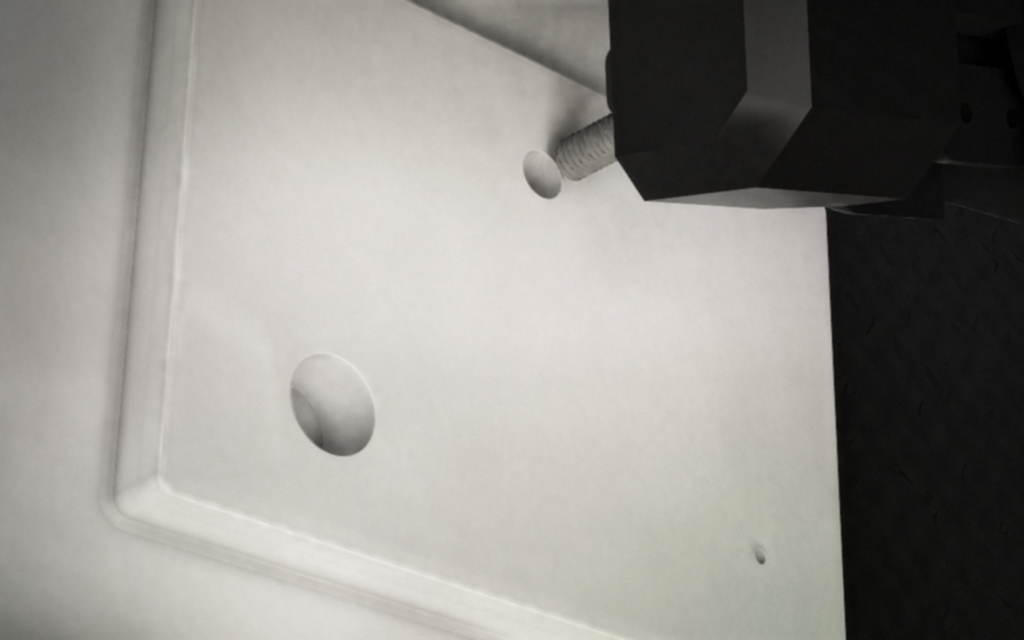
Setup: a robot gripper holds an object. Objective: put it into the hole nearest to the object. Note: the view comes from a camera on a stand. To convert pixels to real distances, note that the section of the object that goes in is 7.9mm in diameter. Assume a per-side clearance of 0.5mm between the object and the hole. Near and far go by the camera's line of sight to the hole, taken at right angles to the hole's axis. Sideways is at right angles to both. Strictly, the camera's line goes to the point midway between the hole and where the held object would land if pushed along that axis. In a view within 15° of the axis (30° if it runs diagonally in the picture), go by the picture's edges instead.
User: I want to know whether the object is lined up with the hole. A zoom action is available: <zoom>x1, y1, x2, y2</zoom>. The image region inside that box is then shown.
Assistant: <zoom>470, 80, 630, 240</zoom>
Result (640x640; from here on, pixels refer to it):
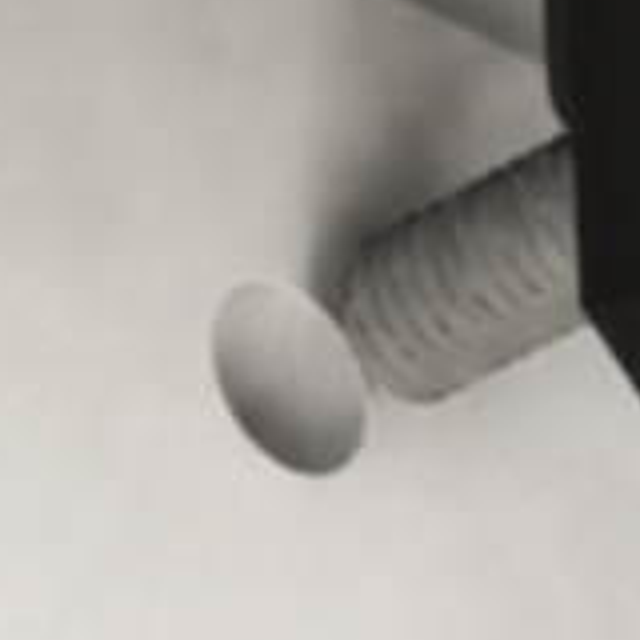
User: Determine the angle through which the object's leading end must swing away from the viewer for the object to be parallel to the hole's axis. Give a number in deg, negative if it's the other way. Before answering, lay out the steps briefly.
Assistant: If it were straight, the object would be seen about 50° from end-on
It's seen about 53° from end-on
Its tail end leans 53 - 50 = 3° away from the viewer, so its leading end points toward the viewer
=> 3
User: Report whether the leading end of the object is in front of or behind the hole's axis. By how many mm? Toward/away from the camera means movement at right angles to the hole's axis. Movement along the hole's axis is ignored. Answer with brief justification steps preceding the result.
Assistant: Leading end at [398, 321], hole at [291, 376]
Gap along the axis ≈ 2.4 mm
Pushed straight in, it lands at [361, 342]
Its miss has a component of 77.9 px away from the viewer
Scale that way ≈ 14.55 px/mm
Offset = 77.9 / 14.55 = 5.4 mm
=> 5.4 mm behind
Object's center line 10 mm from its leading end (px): [560, 236]
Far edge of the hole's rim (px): [349, 344]
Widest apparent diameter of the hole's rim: 203 px
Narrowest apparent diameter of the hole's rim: 131 px
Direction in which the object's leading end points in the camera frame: [-0.70, 0.33, 0.64]
